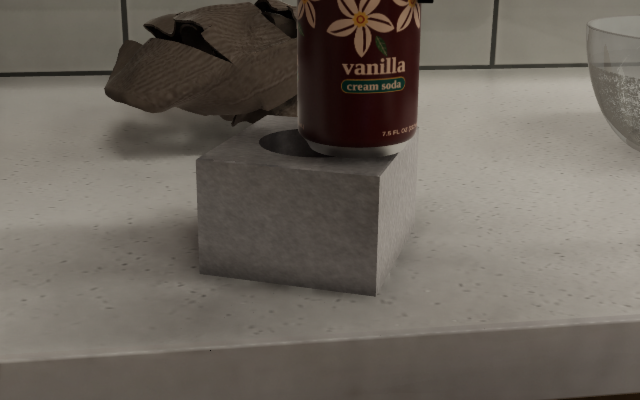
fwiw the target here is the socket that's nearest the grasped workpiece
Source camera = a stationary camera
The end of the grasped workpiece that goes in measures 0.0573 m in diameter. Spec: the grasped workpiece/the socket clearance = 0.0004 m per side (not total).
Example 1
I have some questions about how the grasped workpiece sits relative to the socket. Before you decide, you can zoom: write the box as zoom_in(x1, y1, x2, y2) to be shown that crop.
zoom_in(200, 0, 530, 330)
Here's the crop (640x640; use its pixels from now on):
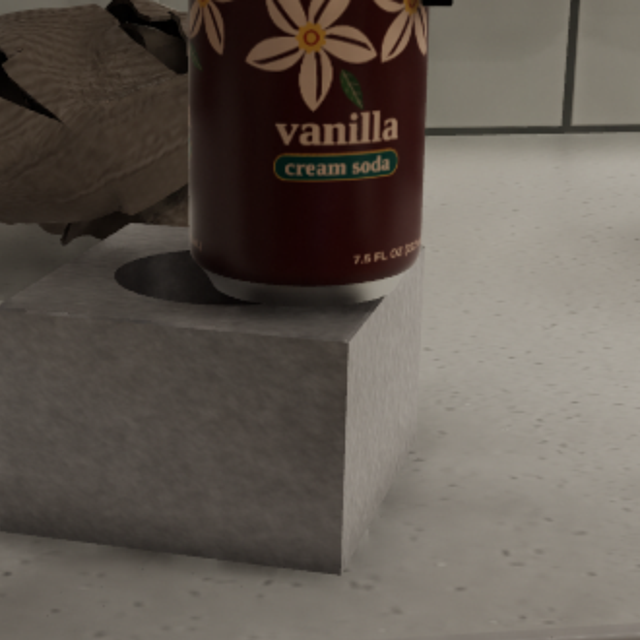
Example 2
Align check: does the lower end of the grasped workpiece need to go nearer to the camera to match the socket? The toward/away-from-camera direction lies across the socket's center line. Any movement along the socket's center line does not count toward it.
No
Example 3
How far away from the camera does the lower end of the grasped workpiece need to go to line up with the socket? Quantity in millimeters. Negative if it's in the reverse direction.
12
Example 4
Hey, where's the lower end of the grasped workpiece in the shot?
[304, 283]
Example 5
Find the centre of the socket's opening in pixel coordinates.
[227, 275]
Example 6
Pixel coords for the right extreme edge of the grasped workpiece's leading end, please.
[398, 283]
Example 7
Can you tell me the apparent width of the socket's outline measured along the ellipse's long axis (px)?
226
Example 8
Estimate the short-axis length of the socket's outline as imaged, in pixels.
57
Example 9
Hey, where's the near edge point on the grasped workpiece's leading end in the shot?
[305, 309]
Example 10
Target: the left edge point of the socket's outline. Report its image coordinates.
[114, 273]
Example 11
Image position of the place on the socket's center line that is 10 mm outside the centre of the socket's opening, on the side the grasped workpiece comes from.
[228, 237]
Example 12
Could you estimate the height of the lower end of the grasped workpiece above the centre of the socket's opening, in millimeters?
1
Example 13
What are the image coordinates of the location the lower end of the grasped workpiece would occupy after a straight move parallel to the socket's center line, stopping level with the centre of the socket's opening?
[304, 288]
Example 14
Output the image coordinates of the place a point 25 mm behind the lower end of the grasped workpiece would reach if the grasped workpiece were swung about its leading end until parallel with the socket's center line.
[306, 184]
